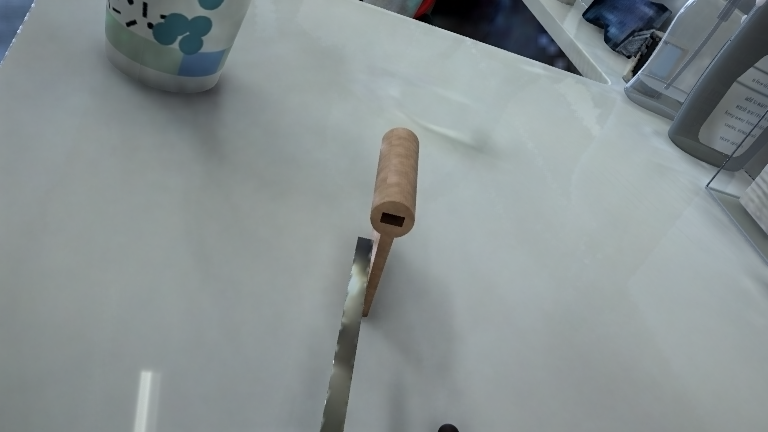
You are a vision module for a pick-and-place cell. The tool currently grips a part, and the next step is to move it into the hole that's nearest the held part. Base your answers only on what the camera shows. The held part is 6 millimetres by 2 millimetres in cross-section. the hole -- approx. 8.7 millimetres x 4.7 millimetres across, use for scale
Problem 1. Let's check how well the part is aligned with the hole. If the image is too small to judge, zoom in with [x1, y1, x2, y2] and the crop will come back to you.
[290, 160, 430, 300]
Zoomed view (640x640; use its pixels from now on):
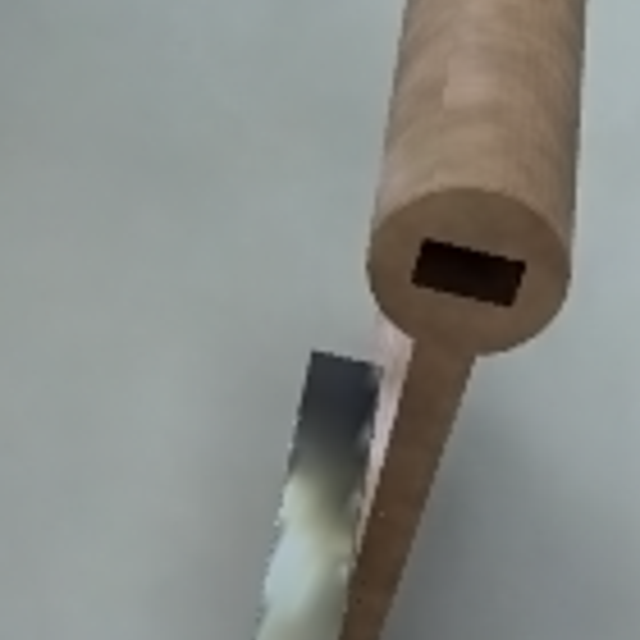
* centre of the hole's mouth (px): (468, 273)
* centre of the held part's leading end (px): (345, 367)
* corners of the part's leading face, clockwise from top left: (311, 349), (384, 365), (379, 385), (306, 369)
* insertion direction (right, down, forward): [0.07, -0.55, 0.83]
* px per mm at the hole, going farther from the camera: 10.1
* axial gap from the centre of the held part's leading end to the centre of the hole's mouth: 8.9 mm
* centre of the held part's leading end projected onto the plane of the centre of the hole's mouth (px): (355, 304)
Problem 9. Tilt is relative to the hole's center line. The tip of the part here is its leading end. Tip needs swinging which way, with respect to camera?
Toward the camera.
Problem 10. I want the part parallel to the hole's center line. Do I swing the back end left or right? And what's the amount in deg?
right, 1°
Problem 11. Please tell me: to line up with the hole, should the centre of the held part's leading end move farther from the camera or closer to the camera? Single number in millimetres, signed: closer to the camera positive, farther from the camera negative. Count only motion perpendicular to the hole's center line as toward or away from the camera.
+4.5
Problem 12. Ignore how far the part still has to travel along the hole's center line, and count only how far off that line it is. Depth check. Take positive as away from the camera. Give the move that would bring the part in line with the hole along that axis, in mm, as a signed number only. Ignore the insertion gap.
-4.5
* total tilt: 2°
